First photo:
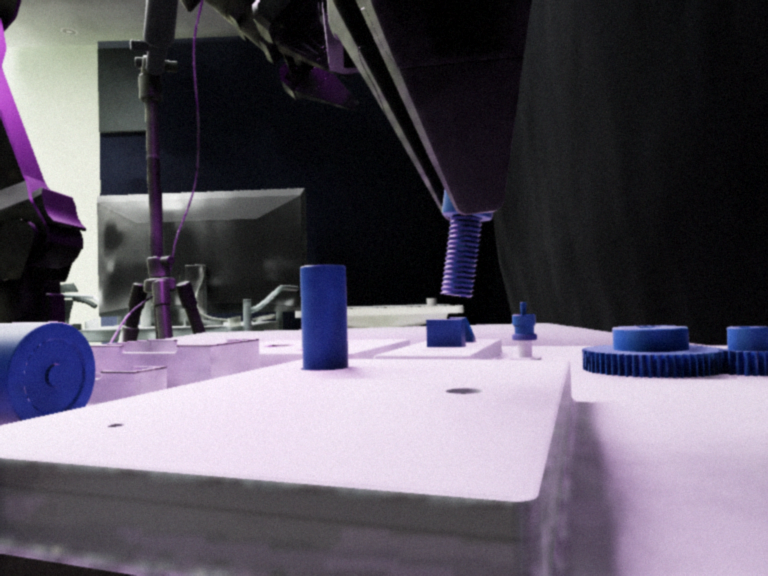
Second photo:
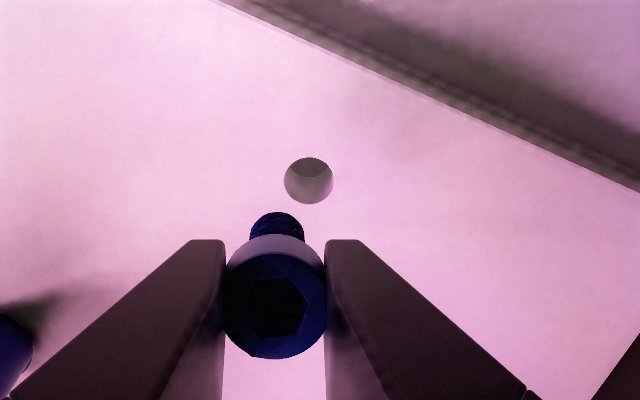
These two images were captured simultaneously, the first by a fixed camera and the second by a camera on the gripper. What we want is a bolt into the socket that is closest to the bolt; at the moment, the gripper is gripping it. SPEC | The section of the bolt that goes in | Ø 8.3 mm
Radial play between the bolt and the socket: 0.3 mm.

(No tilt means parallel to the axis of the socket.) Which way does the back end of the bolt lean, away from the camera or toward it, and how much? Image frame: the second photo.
Toward the camera, 9.6 degrees.
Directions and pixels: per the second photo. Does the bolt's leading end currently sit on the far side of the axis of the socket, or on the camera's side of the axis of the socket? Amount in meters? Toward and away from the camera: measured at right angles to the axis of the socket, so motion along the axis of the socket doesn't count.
far side, 0.0004 m
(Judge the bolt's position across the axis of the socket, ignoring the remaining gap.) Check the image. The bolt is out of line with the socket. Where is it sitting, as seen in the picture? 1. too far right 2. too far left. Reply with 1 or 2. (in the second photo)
2
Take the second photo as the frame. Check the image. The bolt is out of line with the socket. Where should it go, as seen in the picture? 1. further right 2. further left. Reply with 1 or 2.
1
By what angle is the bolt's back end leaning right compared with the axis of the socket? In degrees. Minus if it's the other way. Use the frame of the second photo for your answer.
0.7
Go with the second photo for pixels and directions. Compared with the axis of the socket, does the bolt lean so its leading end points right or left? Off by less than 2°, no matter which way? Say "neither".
neither
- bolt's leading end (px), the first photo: (456, 295)
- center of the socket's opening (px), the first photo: (464, 390)
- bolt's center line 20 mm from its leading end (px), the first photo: (466, 218)
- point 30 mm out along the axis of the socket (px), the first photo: (460, 269)
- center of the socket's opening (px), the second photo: (309, 181)
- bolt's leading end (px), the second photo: (277, 237)
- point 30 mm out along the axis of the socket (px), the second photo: (310, 255)
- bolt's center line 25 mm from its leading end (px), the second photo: (273, 295)
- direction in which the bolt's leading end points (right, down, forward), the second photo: [-0.04, -0.22, 0.97]
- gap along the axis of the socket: 0.0235 m
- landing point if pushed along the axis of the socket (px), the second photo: (281, 182)
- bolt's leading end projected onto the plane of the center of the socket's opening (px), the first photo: (459, 387)
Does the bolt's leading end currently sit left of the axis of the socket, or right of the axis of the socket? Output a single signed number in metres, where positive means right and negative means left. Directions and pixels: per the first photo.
-0.0012
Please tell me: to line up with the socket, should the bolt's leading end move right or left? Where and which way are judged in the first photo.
right
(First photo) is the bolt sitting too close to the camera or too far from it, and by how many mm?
too far from the camera, 4.8 mm
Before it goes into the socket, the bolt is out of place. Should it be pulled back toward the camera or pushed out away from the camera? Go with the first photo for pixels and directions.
Pulled back
